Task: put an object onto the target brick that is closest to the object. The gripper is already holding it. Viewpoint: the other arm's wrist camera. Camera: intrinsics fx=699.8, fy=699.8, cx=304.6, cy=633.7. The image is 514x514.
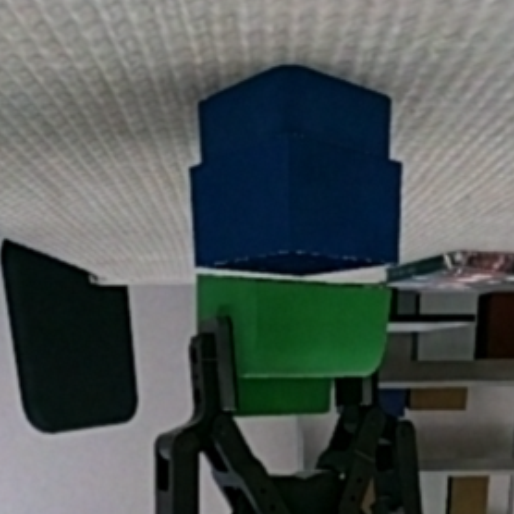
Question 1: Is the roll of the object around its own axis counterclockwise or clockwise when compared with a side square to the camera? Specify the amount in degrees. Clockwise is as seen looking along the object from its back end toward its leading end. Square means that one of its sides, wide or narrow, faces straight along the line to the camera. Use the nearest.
28.7° clockwise

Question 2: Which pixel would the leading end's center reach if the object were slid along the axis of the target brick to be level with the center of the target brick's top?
x=290, y=265

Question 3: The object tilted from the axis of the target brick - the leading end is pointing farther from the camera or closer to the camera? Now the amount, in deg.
6.5° closer

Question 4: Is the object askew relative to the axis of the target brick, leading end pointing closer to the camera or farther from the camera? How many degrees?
6.5° closer

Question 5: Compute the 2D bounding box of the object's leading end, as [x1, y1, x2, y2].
[195, 273, 392, 288]

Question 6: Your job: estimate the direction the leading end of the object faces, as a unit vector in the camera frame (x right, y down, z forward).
[0.06, -0.88, -0.46]

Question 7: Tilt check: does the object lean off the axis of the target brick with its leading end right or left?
right

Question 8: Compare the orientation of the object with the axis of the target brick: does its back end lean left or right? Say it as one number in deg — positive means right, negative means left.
-4.3

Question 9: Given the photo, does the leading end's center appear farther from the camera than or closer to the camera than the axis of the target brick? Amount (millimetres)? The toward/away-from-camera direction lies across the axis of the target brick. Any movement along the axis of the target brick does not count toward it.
Unclear from this view: somewhere between 23.0 mm closer and 3.0 mm farther. A closer look or another angle would help.

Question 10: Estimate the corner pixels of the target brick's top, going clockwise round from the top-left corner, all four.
x=194, y=267, x=290, y=250, x=399, y=264, x=300, y=277

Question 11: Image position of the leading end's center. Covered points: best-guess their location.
x=291, y=280

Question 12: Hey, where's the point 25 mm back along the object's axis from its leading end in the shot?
x=288, y=343

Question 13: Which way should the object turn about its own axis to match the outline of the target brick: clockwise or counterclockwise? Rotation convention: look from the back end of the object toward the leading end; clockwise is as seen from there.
clockwise

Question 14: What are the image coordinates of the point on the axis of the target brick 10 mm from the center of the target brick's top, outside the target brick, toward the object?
x=296, y=291

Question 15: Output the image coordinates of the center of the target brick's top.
x=296, y=265

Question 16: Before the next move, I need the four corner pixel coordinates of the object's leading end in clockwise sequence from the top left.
x=195, y=273, x=316, y=280, x=392, y=288, x=258, y=280
